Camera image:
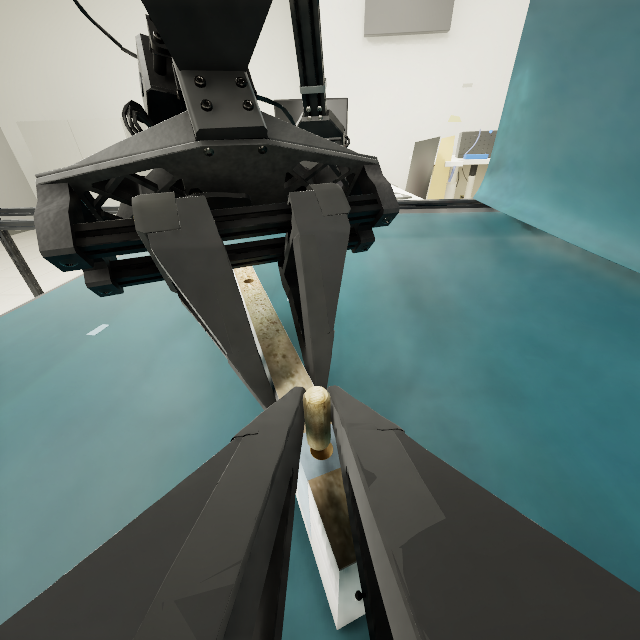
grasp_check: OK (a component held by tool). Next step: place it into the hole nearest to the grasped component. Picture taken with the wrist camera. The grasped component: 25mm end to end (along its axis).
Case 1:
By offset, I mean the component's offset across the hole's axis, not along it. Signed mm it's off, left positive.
0.8 mm

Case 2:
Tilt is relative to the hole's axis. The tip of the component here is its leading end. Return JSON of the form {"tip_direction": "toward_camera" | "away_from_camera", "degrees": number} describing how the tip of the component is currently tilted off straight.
{"tip_direction": "away_from_camera", "degrees": 6}
